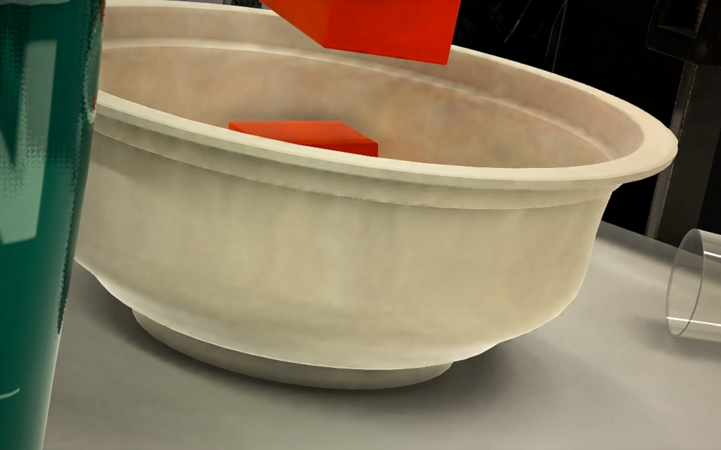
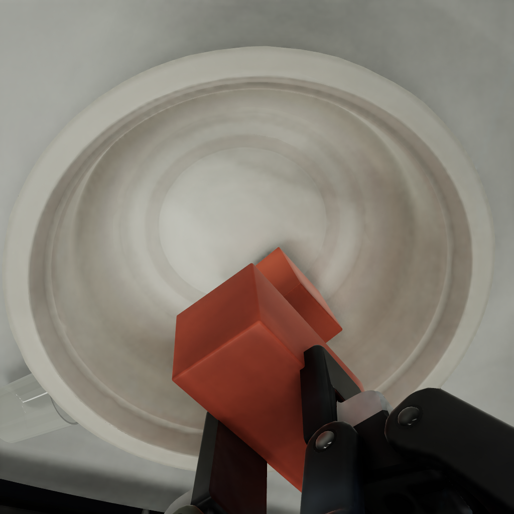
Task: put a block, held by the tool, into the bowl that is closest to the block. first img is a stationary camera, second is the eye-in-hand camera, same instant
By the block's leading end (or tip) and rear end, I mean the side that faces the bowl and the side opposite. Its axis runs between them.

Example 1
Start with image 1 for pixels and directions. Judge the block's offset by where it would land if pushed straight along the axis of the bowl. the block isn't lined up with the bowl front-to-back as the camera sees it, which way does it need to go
forward, toward the camera

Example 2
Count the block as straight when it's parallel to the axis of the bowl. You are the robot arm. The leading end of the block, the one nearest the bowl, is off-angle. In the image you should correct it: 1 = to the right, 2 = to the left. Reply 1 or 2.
1
